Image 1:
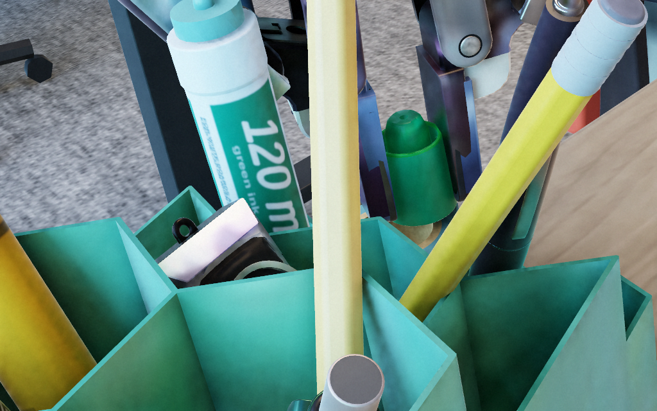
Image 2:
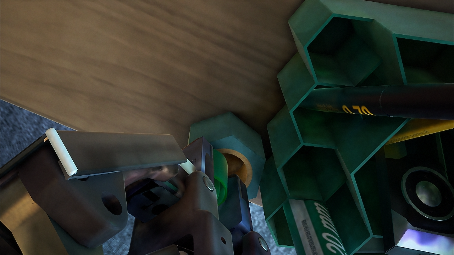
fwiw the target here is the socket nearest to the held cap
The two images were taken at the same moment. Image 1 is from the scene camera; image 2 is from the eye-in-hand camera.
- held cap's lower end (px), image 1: [420, 205]
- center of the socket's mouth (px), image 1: [392, 230]
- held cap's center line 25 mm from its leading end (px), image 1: [404, 123]
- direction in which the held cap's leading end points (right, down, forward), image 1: [0.20, 0.82, 0.53]
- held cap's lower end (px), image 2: [205, 166]
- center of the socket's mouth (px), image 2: [223, 174]
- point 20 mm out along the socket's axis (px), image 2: [224, 199]
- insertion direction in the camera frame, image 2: [-0.03, -0.42, 0.90]
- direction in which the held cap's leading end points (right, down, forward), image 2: [-0.04, -0.43, 0.90]
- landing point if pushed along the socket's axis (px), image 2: [205, 163]
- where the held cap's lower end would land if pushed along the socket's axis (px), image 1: [422, 215]
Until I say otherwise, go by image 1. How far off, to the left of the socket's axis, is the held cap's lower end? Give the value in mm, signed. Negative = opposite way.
-8.5
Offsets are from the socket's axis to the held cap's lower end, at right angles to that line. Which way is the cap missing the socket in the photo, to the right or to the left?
It's missing it to the right.
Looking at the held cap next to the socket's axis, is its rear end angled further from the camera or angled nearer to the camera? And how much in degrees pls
0°
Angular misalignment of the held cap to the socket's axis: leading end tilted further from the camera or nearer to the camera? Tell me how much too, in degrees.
0°
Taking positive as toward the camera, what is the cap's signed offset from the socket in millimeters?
-4.4 mm
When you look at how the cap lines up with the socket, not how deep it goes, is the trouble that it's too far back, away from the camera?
Yes
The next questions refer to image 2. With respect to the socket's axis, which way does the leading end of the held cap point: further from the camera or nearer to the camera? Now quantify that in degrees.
0°
